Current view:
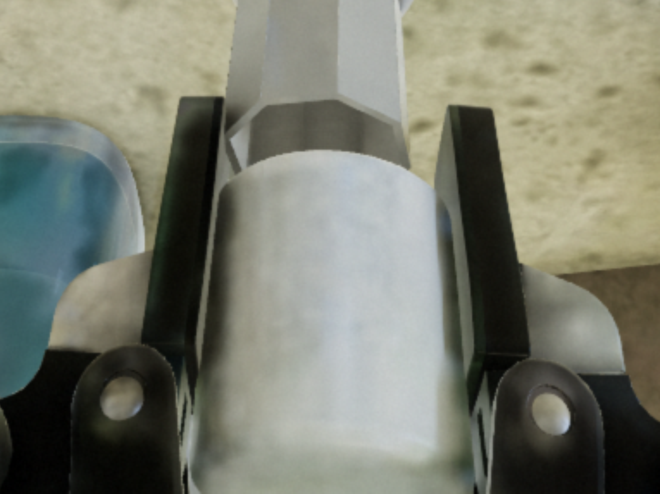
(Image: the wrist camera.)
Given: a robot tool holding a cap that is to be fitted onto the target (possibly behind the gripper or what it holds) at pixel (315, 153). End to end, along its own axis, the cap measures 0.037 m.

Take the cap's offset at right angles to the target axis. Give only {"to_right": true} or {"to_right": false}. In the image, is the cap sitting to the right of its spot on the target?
{"to_right": true}

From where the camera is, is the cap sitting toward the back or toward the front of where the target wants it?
back

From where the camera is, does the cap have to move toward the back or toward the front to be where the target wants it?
front
